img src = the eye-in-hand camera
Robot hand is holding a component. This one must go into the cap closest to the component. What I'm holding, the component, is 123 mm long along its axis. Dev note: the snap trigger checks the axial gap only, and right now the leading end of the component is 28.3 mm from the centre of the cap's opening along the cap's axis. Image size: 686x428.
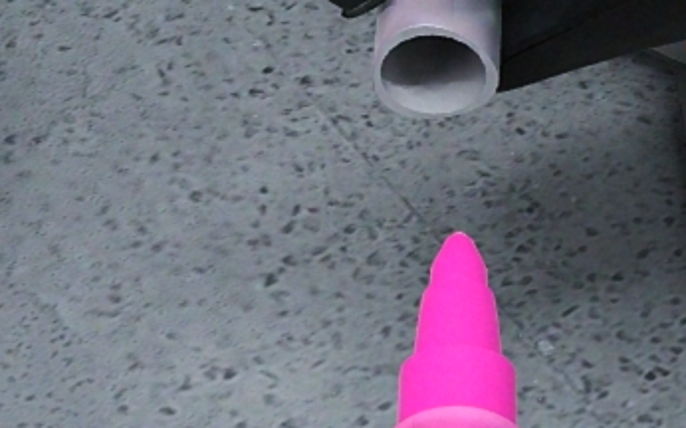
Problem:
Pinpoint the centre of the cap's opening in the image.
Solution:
[433, 75]
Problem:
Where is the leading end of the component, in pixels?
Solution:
[459, 235]
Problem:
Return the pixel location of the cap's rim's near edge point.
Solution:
[434, 34]
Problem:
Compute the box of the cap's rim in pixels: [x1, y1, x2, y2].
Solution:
[380, 34, 486, 113]
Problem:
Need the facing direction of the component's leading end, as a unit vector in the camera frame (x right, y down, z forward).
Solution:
[0.01, -0.89, 0.46]
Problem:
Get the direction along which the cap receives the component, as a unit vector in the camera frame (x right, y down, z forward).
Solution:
[0.04, -0.86, 0.51]
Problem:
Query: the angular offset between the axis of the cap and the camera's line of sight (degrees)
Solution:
44
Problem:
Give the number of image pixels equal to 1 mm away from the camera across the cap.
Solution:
6.3
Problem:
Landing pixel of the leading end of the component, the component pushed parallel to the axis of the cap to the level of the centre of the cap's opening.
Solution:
[467, 43]
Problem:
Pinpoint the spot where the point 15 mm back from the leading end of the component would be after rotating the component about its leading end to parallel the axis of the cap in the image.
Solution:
[454, 352]
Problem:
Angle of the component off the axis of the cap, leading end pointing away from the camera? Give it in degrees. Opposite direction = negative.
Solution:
-3
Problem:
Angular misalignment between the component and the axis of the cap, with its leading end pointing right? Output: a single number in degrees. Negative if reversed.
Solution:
-1
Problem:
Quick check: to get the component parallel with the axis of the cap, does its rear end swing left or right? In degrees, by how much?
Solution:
1° left
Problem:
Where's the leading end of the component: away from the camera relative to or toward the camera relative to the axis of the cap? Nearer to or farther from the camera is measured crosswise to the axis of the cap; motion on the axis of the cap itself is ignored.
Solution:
Toward
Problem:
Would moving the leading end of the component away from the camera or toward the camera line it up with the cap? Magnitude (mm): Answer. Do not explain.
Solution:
5.2 mm away
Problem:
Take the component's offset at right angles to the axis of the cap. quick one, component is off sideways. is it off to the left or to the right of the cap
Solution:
to the right
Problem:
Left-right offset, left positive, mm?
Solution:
-3.7 mm
